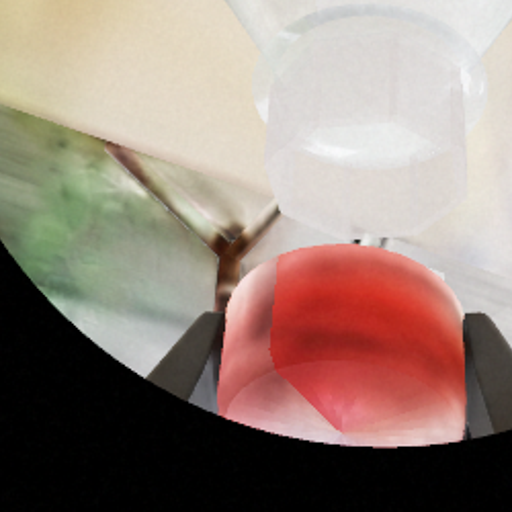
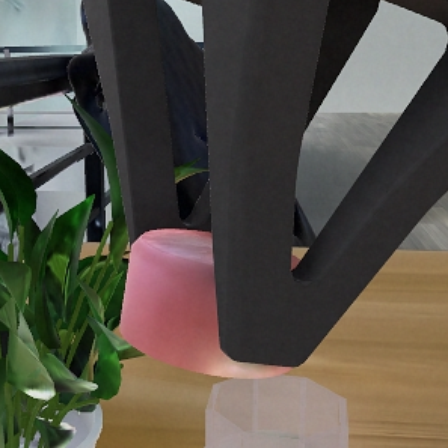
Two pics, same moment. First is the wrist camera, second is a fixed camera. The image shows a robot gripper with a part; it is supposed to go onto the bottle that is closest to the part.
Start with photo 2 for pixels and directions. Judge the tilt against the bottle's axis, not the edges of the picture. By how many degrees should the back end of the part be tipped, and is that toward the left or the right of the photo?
9°, toward the left.

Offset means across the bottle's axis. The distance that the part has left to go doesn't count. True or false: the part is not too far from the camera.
True

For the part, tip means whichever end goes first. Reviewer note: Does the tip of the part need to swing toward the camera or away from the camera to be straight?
The tip needs to swing 5° away from the camera.

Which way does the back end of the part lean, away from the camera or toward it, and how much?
Away from the camera, 5 degrees.

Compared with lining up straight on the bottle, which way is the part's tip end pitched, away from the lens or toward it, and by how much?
Toward the lens, 5°

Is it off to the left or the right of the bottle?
left
